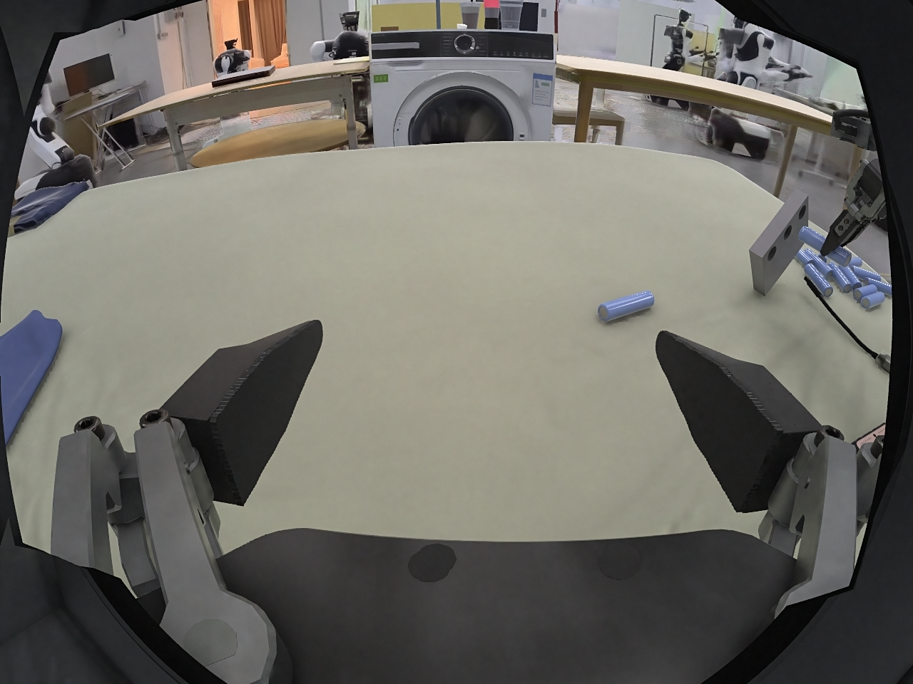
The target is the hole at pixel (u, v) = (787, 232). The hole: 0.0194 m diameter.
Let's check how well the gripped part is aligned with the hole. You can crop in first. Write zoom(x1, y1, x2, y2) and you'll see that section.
zoom(770, 160, 870, 260)
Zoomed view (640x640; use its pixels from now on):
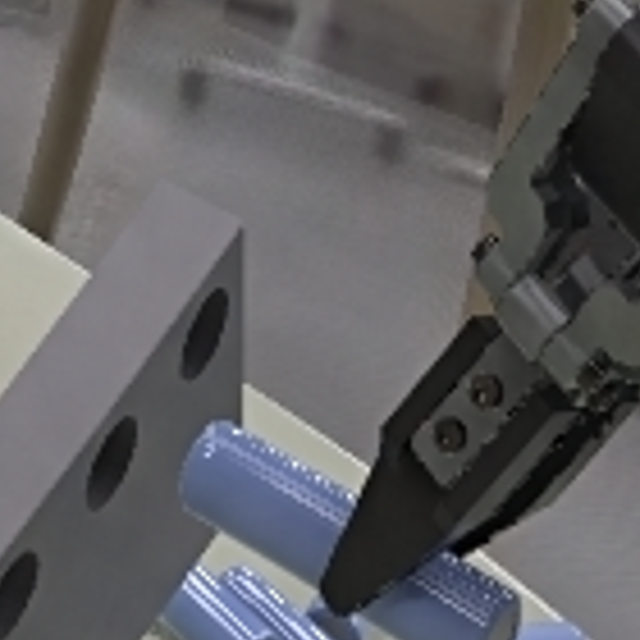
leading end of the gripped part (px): [204, 464]
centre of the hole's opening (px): [111, 463]
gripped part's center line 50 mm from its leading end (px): [429, 600]
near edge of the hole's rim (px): [96, 455]
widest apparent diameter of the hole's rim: 104 px
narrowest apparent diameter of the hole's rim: 34 px
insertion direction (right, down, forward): [-0.45, -0.56, 0.69]
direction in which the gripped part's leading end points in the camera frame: [-0.34, -0.56, 0.75]
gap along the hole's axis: 21 mm
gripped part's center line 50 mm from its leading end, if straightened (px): [437, 607]
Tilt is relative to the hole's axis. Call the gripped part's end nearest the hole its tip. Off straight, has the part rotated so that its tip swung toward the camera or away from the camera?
Away from the camera
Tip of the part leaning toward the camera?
No
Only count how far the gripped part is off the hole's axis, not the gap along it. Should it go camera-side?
No.
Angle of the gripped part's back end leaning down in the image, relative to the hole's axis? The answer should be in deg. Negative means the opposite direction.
0
